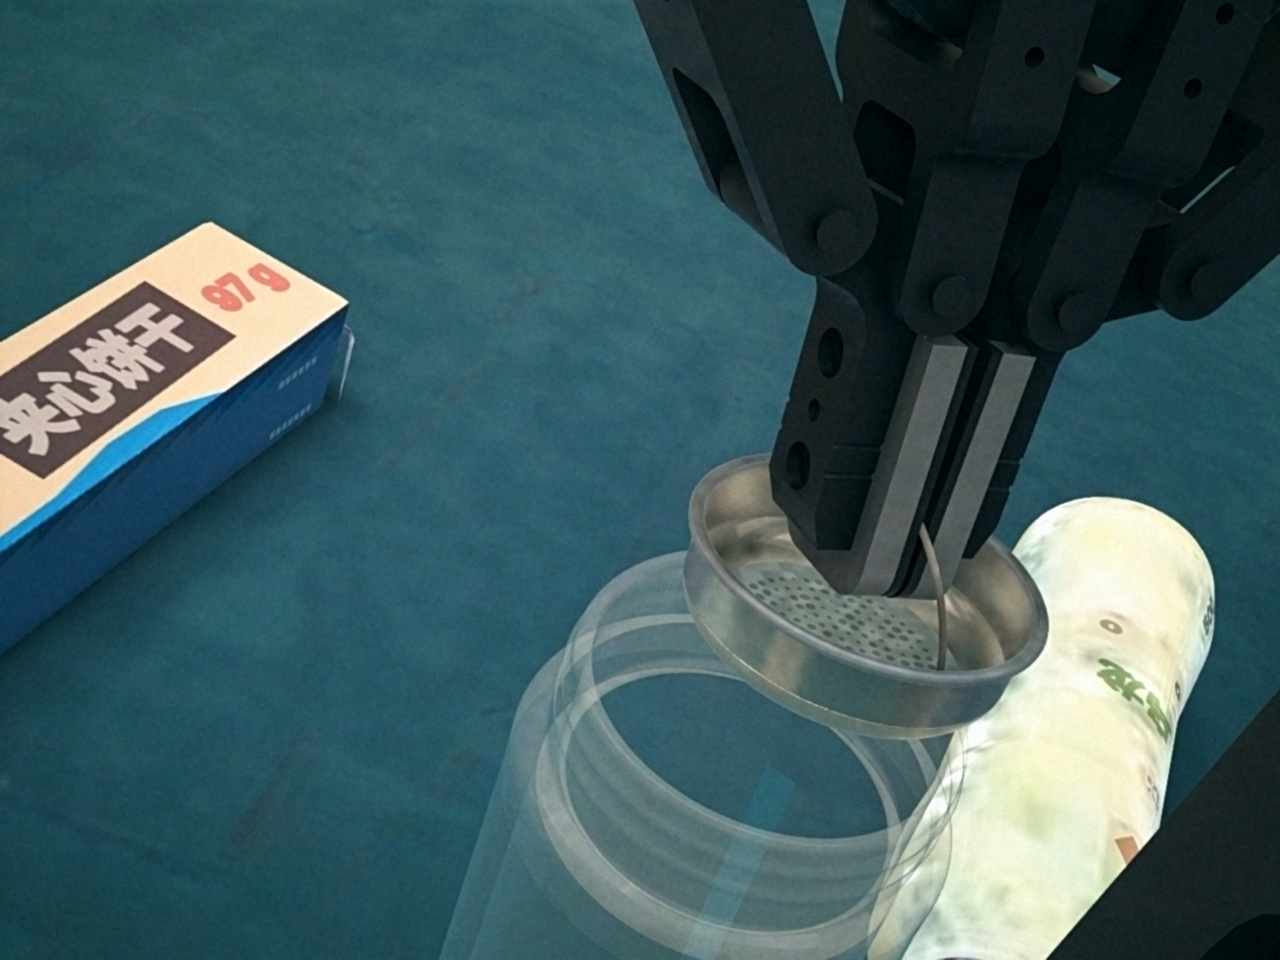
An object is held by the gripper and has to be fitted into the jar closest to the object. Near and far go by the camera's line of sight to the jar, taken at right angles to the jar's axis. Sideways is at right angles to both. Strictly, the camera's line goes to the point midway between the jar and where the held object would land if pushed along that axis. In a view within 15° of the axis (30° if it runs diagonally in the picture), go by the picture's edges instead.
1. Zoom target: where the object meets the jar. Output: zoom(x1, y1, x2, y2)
zoom(470, 260, 1170, 960)
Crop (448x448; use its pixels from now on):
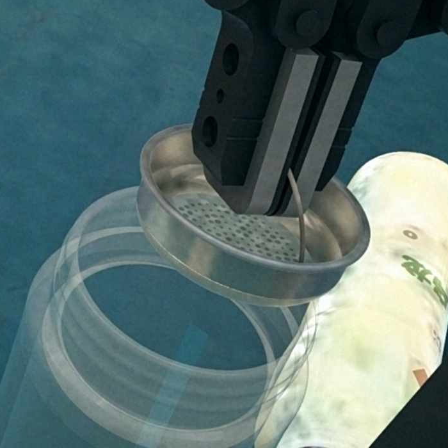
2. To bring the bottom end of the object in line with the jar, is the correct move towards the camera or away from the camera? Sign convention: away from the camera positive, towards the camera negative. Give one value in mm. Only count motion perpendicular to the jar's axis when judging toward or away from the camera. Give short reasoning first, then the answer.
Bottom at (232, 246), jar at (195, 272)
Gap along the axis ≈ 8.4 mm
Pushed straight in, it lands at (220, 272)
Its miss has a component of 10.4 px away from the camera
Scale that way ≈ 3.01 px/mm
Offset = 10.4 / 3.01 = 3.5 mm
So: -3.5
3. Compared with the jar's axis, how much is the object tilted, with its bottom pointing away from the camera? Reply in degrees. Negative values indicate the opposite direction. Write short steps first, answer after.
If it were straight, the object would be seen about 50° from end-on
It's seen about 58° from end-on
Its top leans 58 - 50 = 8° away from the camera, so its bottom points towards the camera
So: -8
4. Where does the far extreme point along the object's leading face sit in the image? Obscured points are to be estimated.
(251, 202)
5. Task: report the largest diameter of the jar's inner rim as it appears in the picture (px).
242
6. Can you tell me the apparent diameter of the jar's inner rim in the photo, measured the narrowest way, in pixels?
159
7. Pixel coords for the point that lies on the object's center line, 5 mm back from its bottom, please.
(240, 228)
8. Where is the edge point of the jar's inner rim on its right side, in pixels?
(307, 324)
